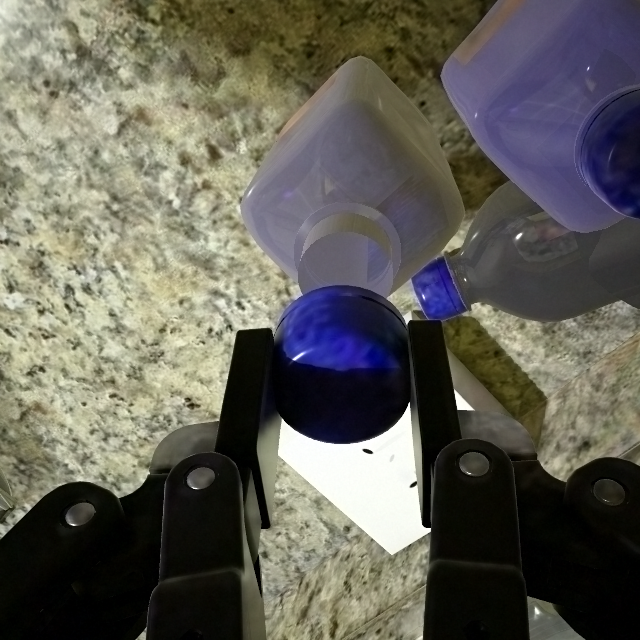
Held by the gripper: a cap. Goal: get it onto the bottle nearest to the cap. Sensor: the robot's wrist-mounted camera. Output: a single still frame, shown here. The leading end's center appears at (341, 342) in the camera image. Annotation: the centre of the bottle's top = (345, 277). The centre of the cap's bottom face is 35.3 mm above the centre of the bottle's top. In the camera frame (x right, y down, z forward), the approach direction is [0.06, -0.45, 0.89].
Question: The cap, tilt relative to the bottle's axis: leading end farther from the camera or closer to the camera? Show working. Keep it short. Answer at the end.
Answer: Leading end at (341, 342)
10 mm back along its center line: (341, 369)
If it were straight, that would be at (340, 365)
The difference has a component of 4.8 px farther from the camera
At about 4.01 px/mm, that's 4.8 / 4.01 = 1.2 mm
Its rear end leans asin(1.2 / 10) = 7° that way, so its leading end points closer to the camera
Answer: closer
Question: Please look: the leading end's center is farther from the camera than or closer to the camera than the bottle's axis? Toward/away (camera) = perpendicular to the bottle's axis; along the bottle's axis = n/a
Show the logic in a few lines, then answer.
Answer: Leading end at (341, 342), bottle at (345, 277)
Gap along the axis ≈ 35.3 mm
Pushed straight on, it lands at (345, 279)
Its miss has a component of 2.7 px farther from the camera
Scale that way ≈ 3.38 px/mm
Offset = 2.7 / 3.38 = 0.8 mm
Answer: farther
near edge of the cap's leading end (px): (345, 284)
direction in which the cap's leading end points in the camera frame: [0.04, -0.56, 0.83]
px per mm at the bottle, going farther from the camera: 3.4
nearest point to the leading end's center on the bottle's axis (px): (341, 339)
